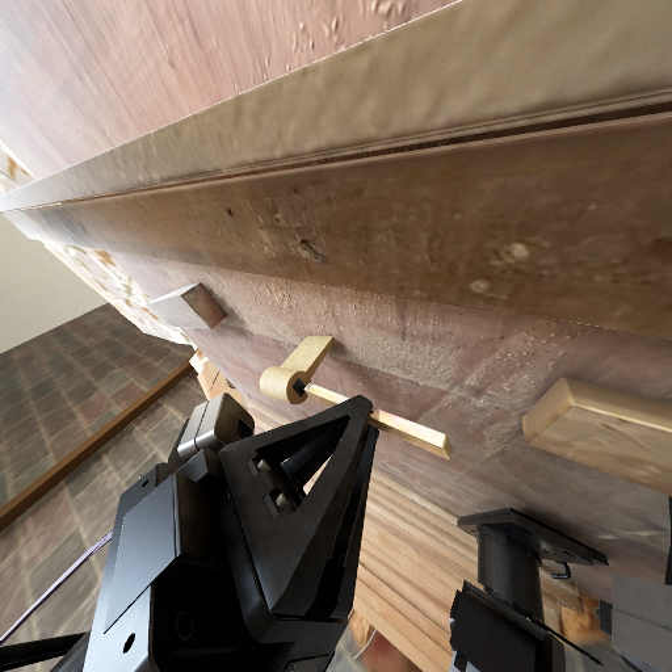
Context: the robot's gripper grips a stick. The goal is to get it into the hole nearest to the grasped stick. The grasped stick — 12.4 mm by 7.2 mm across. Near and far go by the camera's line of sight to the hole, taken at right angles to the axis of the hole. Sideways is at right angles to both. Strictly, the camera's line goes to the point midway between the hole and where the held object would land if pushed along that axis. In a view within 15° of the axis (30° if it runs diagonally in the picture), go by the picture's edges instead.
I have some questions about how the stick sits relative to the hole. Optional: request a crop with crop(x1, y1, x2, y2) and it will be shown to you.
crop(240, 300, 380, 440)
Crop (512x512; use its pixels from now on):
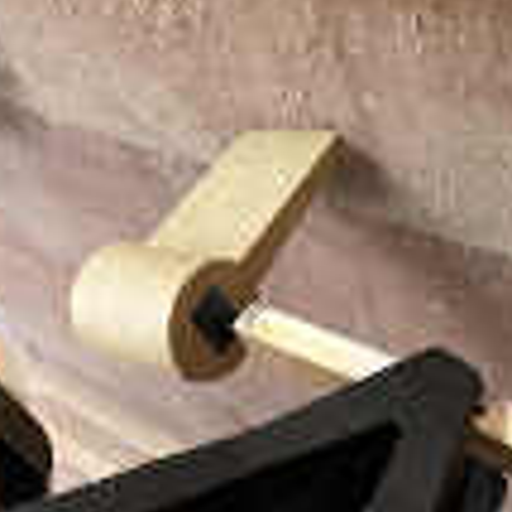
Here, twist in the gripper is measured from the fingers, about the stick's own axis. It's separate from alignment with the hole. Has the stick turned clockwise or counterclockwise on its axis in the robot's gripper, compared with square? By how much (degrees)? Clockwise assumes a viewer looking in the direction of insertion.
Can't tell exactly from this view: somewhere between 15 degrees clockwise and 14 degrees counterclockwise. A closer look or another angle would help.
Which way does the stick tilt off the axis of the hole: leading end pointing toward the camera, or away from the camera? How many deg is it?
1 degree away
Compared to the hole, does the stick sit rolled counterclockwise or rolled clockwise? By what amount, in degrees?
Hard to tell from this view: probably between 16 degrees clockwise and 14 degrees counterclockwise. I'd look again from closer, or from another side.
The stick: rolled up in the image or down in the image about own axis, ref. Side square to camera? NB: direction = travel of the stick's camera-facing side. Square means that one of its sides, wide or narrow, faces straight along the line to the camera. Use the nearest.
Up
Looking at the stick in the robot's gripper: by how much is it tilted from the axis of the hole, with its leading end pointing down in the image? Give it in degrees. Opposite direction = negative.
-6
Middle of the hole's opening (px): (217, 320)
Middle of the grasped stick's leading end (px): (252, 330)
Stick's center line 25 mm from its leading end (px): (335, 365)
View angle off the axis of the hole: 43 degrees
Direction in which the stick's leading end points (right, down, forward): [-0.75, -0.09, 0.65]
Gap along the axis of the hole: 12.0 mm
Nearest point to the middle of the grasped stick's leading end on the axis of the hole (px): (253, 329)
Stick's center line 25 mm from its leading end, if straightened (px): (339, 352)
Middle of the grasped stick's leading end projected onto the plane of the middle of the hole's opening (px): (216, 321)
